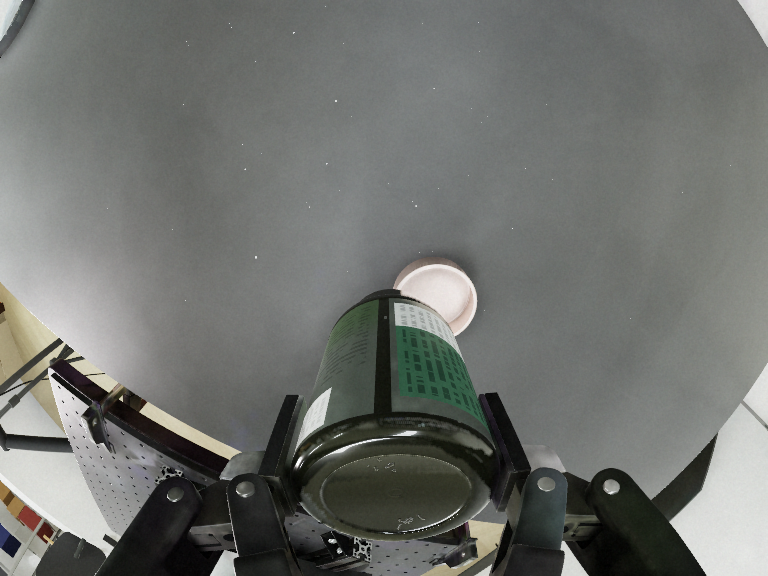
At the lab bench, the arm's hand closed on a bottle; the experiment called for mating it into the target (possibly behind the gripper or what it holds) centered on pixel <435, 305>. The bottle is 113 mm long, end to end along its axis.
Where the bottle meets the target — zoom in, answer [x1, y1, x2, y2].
[130, 170, 520, 560]
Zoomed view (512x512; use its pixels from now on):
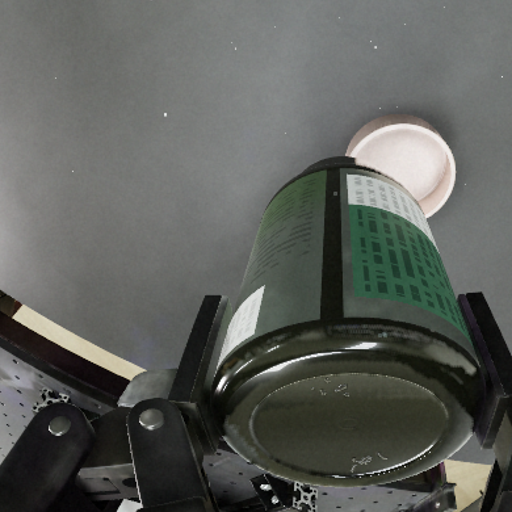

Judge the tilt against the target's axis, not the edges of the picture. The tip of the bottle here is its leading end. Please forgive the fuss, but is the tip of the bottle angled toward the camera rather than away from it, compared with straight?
No

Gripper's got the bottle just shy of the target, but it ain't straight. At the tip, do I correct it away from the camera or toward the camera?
Toward

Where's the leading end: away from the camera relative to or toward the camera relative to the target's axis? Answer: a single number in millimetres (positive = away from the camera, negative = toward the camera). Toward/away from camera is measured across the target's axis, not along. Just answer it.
0.4
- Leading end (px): [342, 207]
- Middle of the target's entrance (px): [400, 177]
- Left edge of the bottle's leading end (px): [288, 215]
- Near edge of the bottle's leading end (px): [332, 156]
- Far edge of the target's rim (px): [406, 221]
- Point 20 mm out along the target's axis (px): [406, 197]
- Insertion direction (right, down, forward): [0.01, -0.37, 0.93]
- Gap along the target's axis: 18.9 mm
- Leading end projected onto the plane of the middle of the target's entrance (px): [342, 188]
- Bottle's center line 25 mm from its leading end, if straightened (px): [342, 238]
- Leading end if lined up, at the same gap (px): [406, 196]
